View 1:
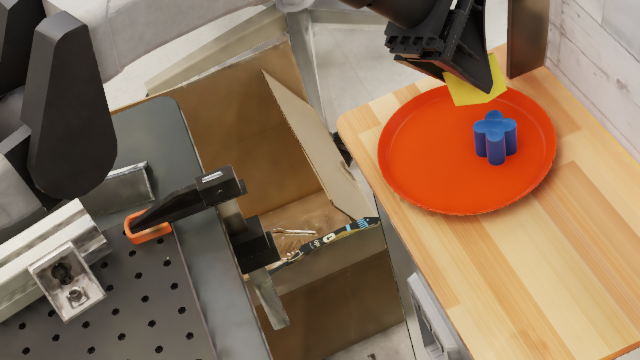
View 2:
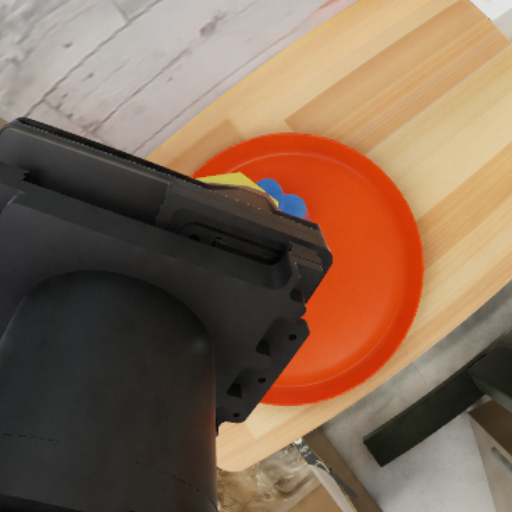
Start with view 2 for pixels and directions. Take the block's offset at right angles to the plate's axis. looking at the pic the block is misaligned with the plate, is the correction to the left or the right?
to the right
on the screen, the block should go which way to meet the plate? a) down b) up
a
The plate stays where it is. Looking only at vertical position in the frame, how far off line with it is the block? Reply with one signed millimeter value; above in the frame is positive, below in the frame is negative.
+20.3 mm
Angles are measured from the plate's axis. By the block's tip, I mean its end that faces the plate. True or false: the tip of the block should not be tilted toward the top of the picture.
True
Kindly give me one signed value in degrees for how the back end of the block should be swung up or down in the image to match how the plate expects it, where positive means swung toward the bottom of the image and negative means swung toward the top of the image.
-18.2°
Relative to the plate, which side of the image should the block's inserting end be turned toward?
Left
